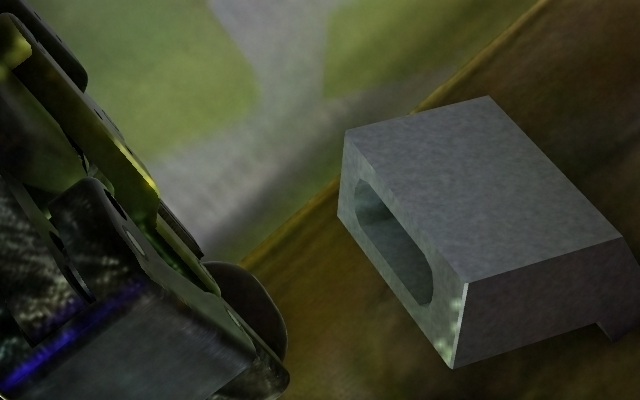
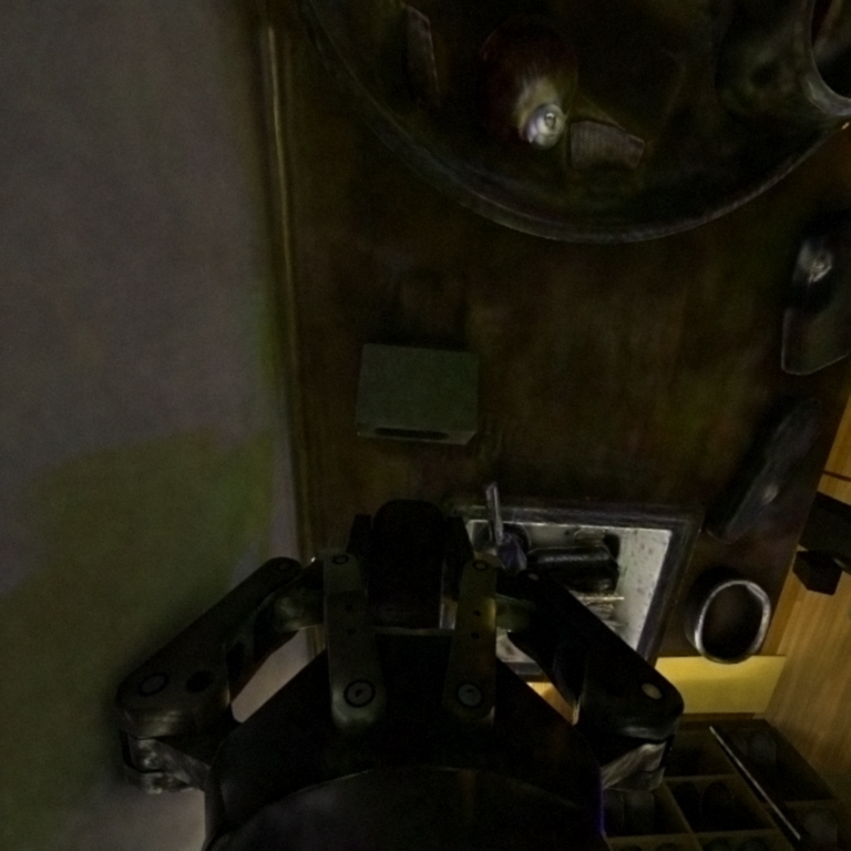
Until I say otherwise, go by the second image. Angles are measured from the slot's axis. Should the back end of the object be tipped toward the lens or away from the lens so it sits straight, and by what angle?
Toward the lens, 12°
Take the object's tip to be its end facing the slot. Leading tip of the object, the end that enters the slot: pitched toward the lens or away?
Toward the lens
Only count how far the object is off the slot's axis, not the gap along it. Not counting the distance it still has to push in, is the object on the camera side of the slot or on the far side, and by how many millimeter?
On the far side, 7 mm.
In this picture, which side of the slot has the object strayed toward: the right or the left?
It has strayed toward the right.
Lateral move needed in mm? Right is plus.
-2 mm
